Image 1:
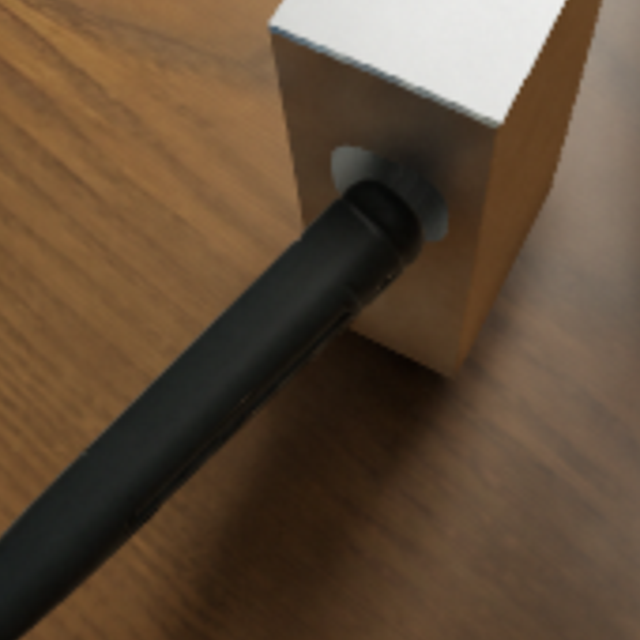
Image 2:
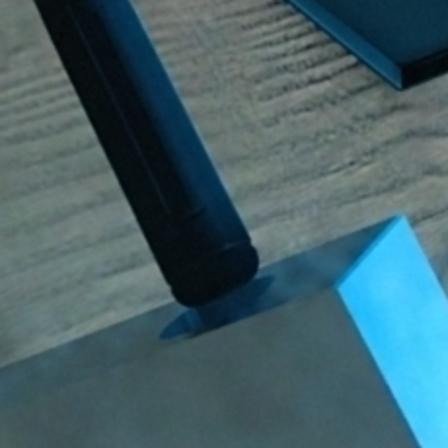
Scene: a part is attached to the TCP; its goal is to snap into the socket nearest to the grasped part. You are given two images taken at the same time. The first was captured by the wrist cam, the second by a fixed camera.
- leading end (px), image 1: (404, 202)
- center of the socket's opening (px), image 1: (389, 195)
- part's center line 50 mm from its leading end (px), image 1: (139, 465)
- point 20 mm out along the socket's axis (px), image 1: (321, 316)
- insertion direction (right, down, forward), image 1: [0.49, -0.85, 0.20]
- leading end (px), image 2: (225, 296)
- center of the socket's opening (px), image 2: (216, 307)
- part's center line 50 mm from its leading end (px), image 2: (98, 38)
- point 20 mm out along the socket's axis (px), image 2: (161, 206)
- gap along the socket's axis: 2.1 mm
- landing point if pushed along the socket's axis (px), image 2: (231, 306)
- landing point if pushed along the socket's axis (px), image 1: (411, 190)
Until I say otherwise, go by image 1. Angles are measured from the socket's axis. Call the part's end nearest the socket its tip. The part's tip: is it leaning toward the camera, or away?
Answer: toward
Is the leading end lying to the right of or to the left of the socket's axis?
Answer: right
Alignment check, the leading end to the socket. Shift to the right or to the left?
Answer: left
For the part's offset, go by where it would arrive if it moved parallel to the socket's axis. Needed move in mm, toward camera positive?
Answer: -5.6 mm
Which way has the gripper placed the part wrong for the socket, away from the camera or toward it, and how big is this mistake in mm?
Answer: Toward the camera, 5.6 mm.
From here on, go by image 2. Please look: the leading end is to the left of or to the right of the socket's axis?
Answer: right
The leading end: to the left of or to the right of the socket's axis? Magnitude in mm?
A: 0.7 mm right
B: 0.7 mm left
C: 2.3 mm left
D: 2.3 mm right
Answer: D
